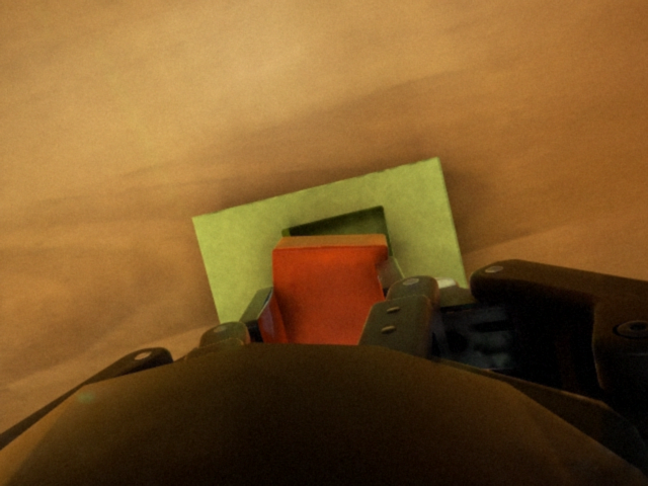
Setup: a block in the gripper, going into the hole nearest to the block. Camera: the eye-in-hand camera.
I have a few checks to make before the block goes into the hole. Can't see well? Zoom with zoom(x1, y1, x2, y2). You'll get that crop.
zoom(200, 160, 440, 400)
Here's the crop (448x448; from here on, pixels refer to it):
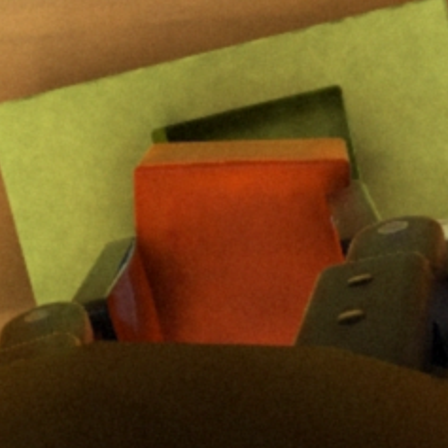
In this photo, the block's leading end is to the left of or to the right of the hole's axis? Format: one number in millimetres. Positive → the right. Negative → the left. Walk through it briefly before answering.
Leading end at (249, 232), hole at (266, 200)
Gap along the axis ≈ 1.3 mm
Pushed straight in, it lands at (250, 231)
Its miss has a component of 16.2 px to the left
Scale that way ≈ 5.12 px/mm
Offset = 16.2 / 5.12 = 3.2 mm
Answer: -3.2
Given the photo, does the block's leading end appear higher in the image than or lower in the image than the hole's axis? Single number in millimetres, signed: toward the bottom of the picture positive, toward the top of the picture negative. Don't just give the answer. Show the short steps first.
Leading end at (249, 232), hole at (266, 200)
Gap along the axis ≈ 1.3 mm
Pushed straight in, it lands at (250, 231)
Its miss has a component of 30.9 px toward the bottom of the picture
Scale that way ≈ 5.05 px/mm
Offset = 30.9 / 5.05 = 6.1 mm
Answer: +6.1
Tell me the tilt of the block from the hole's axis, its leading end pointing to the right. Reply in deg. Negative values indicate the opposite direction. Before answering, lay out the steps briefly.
Leading end at (249, 232)
20 mm back along its center line: (246, 258)
If it were straight, that would be at (242, 255)
The difference has a component of 3.9 px to the right
At about 5.72 px/mm, that's 3.9 / 5.72 = 0.7 mm
Its back end leans asin(0.7 / 20) = 2° that way, so its leading end points to the left
Answer: -2
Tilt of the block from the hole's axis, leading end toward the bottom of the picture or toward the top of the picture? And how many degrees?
up, 2°
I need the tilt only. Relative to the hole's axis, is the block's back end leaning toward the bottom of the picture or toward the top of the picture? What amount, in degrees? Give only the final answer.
down, 2°
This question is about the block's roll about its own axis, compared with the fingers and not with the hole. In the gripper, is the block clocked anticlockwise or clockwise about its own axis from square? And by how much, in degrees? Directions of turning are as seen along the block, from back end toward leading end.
clockwise, 13°
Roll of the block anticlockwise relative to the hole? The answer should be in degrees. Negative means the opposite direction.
-12
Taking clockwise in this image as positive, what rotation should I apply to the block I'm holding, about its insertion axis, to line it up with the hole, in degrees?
-12°
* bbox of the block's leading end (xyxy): [149, 137, 347, 324]
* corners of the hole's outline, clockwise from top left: (148, 129), (340, 83), (384, 272), (195, 313)
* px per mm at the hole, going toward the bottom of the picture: 5.1
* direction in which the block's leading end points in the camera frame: [0.05, -0.15, 0.99]
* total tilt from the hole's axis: 3°
